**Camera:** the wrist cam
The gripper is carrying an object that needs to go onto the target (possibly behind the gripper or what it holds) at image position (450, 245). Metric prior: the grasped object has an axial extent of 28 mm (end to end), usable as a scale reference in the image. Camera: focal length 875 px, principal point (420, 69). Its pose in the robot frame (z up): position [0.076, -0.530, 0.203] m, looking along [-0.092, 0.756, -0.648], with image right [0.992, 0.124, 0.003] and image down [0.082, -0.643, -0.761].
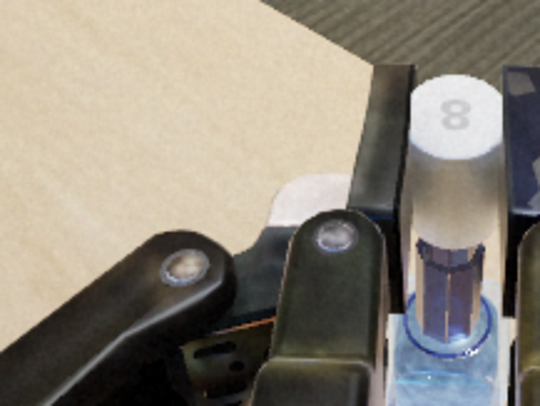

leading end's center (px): (454, 206)
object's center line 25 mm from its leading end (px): (456, 124)
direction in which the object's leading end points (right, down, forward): [0.02, 0.64, 0.77]
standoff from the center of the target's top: 15.3 mm
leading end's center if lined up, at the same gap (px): (452, 192)
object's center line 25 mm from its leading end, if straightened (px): (458, 105)
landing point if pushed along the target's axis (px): (451, 258)

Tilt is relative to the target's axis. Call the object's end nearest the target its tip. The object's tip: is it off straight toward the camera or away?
Away, by 10°.

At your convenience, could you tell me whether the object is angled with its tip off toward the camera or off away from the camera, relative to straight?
Away

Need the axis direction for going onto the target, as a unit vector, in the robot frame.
[0.00, 0.00, -1.00]

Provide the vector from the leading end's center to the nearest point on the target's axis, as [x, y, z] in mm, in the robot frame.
[-0.7, 3.2, 0.0]

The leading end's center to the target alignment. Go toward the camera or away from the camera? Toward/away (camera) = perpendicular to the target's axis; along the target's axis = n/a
away

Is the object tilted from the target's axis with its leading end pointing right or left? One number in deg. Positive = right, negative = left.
1

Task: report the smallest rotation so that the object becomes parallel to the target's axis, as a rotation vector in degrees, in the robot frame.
[-10, 0, 0]
